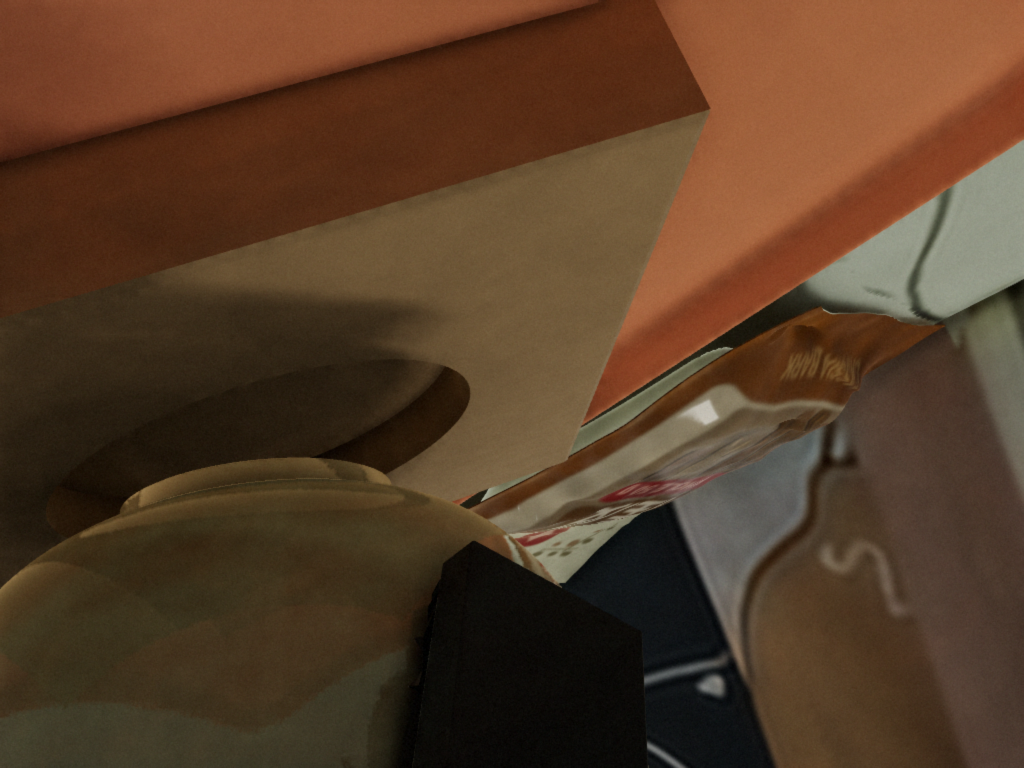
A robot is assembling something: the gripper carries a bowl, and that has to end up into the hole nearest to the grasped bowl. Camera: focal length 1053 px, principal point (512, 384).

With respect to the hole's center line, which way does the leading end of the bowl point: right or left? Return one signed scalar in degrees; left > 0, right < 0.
-11

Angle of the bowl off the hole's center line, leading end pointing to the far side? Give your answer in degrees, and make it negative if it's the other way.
1

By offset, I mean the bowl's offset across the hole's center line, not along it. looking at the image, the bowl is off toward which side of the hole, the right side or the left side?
the left side

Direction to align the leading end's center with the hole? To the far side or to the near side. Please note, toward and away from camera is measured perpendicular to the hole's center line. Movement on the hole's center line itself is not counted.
Far side

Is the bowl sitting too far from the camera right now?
No
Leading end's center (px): (259, 501)
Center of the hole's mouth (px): (272, 461)
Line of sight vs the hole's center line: 72°
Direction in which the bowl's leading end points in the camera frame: [-0.17, -0.92, 0.36]
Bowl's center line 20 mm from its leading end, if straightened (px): (293, 609)
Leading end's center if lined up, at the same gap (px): (283, 497)
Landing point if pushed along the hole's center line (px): (248, 465)
